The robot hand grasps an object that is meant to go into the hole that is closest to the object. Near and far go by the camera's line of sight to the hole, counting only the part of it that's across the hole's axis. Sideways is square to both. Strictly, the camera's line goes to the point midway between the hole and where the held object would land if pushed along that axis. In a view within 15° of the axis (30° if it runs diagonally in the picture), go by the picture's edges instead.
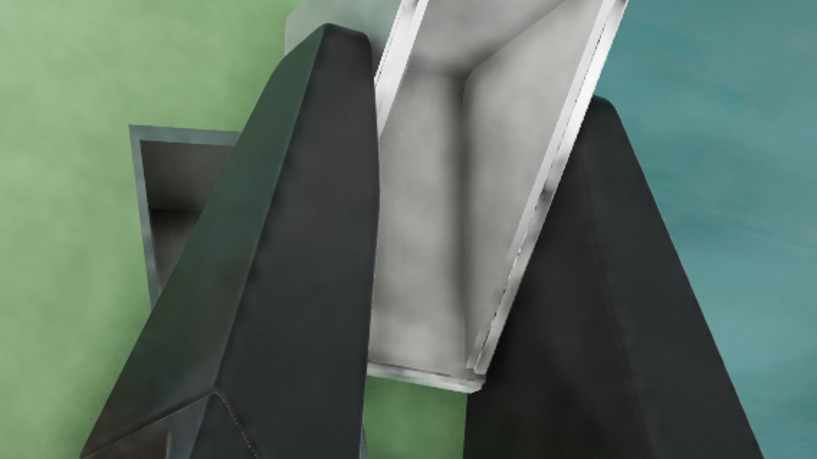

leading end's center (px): [375, 200]
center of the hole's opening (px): [246, 289]
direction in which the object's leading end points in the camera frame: [-0.38, 0.40, 0.83]
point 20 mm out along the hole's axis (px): [337, 209]
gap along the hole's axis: 26.8 mm
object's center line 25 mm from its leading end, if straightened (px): [534, 65]
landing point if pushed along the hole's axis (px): [246, 310]

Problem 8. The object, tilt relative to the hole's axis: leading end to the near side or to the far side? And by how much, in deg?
far side, 5°

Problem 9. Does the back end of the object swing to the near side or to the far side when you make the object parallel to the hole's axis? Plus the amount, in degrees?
far side, 5°

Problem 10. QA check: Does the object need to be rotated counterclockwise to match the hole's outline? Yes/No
Yes

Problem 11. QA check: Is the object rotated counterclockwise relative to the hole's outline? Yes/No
No

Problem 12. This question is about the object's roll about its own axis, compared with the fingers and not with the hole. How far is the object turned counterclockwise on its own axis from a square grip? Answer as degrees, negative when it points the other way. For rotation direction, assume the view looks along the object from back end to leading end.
1

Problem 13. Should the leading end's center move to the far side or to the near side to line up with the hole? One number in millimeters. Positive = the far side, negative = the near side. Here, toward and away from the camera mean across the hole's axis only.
1.6

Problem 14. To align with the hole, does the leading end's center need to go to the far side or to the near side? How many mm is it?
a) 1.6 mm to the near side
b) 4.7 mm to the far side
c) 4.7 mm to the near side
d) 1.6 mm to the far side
d

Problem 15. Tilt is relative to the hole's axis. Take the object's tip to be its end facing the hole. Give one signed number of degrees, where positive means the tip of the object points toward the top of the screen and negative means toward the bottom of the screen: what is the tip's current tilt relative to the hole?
3

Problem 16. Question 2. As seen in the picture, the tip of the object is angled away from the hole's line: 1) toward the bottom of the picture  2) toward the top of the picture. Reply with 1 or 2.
2
